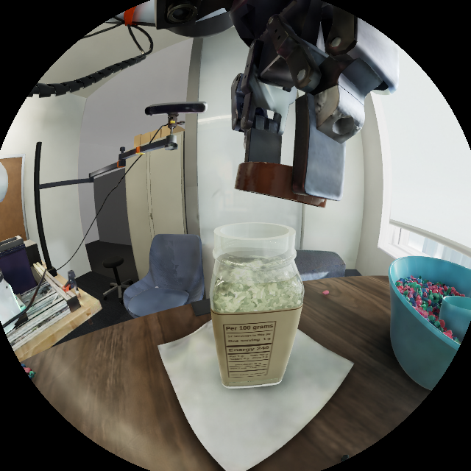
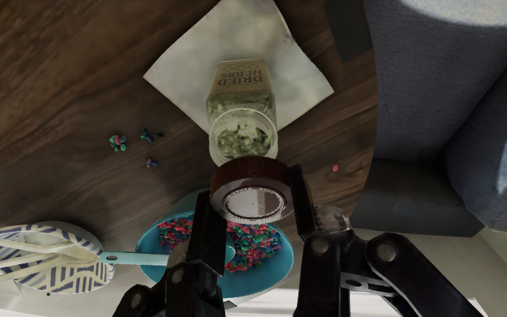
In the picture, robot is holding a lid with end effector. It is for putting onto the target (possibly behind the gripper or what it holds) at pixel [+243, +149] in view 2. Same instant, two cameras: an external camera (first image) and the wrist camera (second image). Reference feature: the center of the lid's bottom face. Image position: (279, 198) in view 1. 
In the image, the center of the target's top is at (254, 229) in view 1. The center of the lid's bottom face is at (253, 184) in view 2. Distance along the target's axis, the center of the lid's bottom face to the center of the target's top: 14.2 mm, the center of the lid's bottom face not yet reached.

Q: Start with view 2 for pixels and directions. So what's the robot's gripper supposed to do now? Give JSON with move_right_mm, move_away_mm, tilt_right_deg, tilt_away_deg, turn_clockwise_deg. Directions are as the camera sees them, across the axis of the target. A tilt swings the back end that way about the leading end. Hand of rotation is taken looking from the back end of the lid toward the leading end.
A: {"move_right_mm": -5.0, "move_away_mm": -12.4, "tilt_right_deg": 0, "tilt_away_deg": -11, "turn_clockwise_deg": 0}
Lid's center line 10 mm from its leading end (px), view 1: (283, 177)
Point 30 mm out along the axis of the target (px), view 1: (254, 163)
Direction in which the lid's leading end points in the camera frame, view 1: [-0.16, 0.95, 0.25]
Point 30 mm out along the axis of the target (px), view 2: (243, 188)
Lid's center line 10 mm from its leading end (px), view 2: (254, 200)
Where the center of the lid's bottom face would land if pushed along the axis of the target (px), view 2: (252, 167)
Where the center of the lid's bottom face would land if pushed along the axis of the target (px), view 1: (279, 227)
